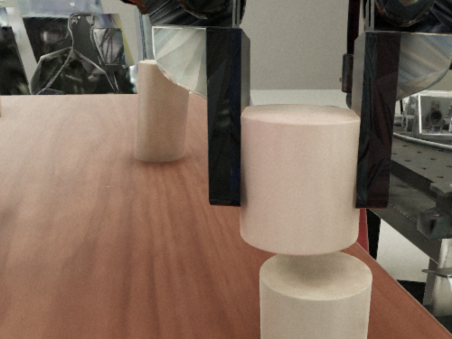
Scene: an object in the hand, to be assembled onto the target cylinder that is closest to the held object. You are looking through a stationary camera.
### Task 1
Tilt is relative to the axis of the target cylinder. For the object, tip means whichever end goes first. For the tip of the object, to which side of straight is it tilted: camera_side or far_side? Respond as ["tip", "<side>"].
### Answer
["tip", "camera_side"]
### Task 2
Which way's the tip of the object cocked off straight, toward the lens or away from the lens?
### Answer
Toward
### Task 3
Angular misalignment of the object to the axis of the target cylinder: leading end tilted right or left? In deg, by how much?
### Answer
0°
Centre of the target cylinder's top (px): [315, 270]
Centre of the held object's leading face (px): [299, 233]
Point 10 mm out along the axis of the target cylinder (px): [317, 234]
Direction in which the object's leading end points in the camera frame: [-0.03, 0.92, 0.40]
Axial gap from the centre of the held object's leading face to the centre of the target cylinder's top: 1.0 cm
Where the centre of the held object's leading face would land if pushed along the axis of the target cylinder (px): [298, 269]
